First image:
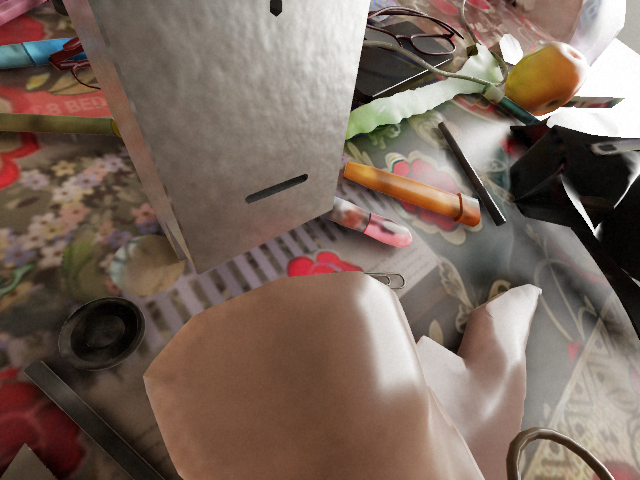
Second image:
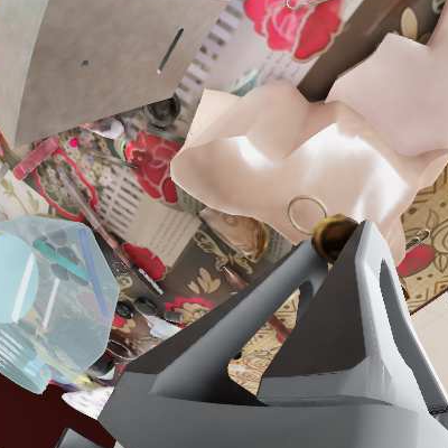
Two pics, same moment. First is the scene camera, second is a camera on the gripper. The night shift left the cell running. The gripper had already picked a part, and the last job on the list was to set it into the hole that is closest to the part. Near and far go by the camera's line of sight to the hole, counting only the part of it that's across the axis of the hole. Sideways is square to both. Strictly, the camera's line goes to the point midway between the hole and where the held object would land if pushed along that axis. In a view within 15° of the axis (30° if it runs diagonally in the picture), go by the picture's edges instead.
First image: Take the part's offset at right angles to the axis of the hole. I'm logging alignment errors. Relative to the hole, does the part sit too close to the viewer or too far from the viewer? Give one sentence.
It sits too close to the viewer.
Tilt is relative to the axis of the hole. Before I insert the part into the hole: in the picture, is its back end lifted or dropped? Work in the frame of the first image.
Lifted
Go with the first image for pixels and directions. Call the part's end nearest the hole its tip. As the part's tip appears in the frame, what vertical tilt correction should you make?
Tip tilted up
